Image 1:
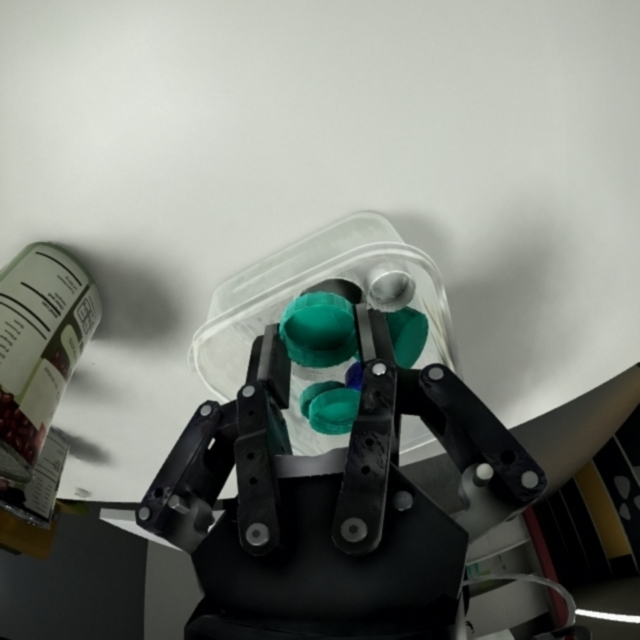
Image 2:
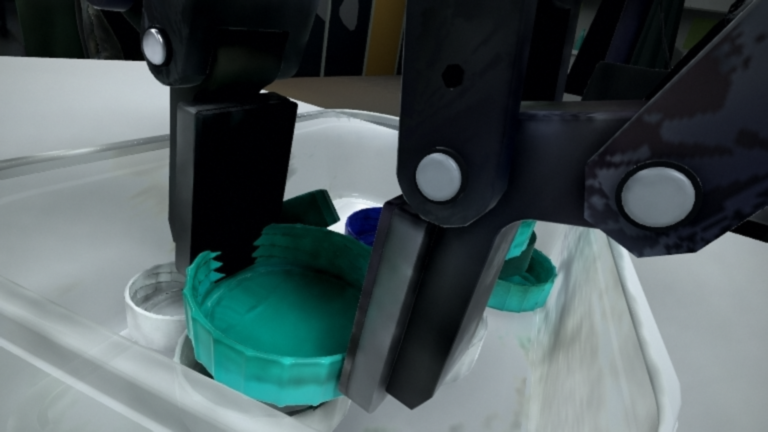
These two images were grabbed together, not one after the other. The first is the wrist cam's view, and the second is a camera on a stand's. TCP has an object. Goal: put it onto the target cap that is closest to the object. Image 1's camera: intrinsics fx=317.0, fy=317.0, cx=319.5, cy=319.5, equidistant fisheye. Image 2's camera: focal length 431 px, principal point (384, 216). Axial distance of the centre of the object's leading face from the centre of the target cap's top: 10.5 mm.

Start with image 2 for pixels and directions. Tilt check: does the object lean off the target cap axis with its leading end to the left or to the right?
left

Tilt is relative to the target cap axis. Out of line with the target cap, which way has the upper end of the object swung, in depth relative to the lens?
Toward the lens

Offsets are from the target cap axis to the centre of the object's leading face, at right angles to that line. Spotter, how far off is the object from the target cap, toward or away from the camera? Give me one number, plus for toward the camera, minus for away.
+6.1 mm

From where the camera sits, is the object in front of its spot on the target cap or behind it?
in front

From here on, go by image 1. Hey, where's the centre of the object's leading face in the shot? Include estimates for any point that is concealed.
(320, 323)

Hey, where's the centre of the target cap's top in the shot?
(331, 309)

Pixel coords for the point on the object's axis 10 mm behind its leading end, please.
(320, 336)

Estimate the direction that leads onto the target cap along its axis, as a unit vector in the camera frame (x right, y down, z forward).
[-0.11, -0.64, 0.76]

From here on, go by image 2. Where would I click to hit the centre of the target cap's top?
(273, 344)

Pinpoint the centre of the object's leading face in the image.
(294, 324)

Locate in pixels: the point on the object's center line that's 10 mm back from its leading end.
(301, 287)

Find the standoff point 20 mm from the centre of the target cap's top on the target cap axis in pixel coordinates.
(279, 268)

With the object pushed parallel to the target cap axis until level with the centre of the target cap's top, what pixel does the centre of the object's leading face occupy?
(290, 364)

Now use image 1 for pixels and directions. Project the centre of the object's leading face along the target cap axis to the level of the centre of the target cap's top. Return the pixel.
(318, 310)
